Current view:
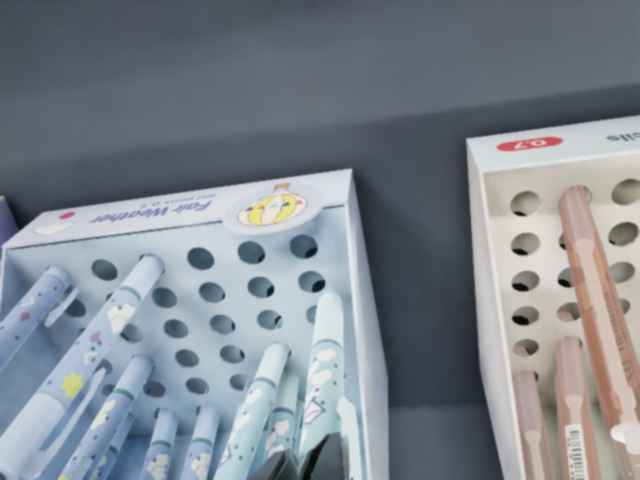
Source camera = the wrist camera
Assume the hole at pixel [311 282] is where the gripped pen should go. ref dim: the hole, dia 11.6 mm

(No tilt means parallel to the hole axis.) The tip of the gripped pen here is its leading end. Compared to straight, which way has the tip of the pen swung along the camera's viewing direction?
Away from the camera

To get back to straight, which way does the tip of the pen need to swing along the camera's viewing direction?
Toward the camera

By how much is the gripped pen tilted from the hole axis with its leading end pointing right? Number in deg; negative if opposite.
-1

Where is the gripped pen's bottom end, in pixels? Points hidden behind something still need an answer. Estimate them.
(330, 288)

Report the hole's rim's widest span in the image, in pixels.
28

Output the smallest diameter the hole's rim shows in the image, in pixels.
23

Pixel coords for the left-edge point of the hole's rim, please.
(297, 280)

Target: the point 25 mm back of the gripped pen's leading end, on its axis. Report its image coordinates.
(329, 317)

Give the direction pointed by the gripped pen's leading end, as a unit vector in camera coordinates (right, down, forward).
[0.04, -0.34, 0.94]

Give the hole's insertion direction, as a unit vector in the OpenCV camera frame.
[0.08, -0.47, 0.88]

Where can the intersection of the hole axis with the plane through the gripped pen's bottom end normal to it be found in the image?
(310, 287)

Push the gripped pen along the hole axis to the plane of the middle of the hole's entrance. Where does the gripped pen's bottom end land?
(331, 284)

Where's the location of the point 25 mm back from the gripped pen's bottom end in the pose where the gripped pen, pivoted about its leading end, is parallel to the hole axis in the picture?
(326, 325)
